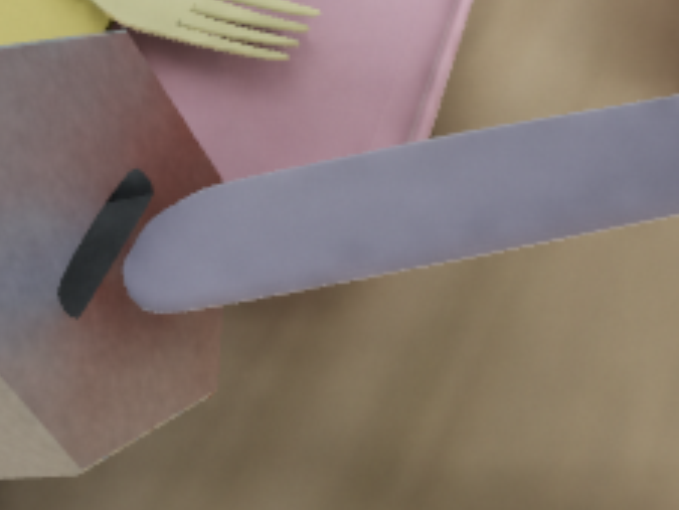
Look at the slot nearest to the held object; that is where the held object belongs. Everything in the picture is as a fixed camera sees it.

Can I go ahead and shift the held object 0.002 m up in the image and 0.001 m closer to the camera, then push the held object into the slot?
Yes. It's already straight, so go ahead.
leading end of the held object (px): (136, 251)
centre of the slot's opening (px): (106, 237)
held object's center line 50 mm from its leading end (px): (557, 179)
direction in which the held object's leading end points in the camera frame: [-0.83, 0.15, 0.54]
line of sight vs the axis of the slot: 49.0°
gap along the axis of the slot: 0.003 m
